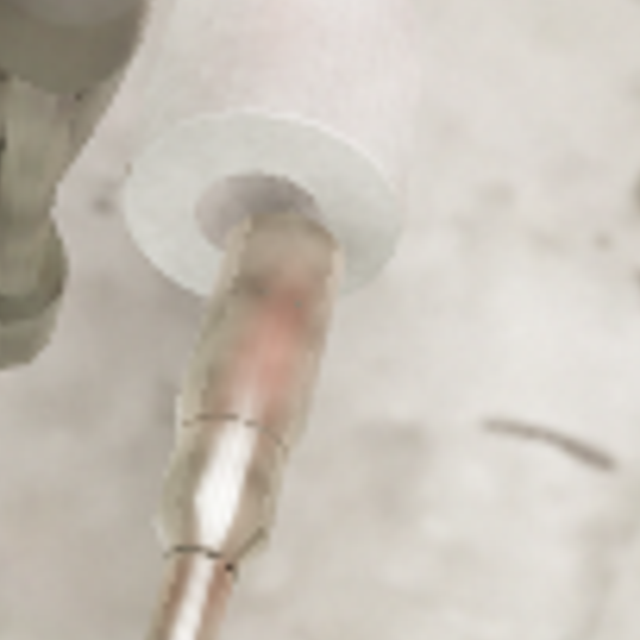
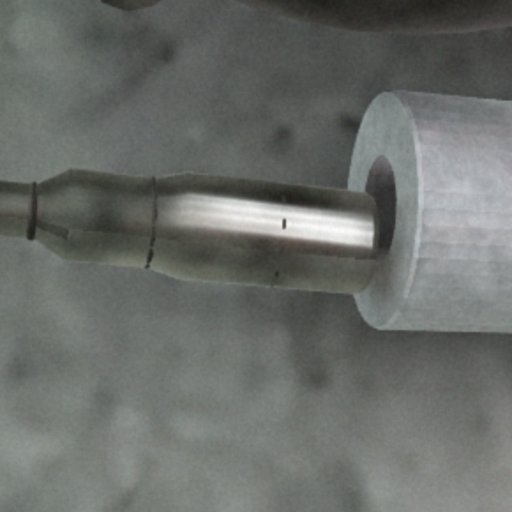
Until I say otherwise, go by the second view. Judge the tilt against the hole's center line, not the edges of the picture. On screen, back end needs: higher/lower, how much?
Lower, 2.6°
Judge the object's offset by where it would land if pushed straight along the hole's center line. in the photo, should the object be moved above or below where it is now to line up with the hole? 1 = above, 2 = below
1
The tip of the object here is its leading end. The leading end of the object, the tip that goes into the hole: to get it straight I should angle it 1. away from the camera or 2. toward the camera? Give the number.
1
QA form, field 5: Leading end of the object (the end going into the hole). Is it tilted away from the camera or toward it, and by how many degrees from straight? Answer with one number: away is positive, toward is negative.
-2.8°
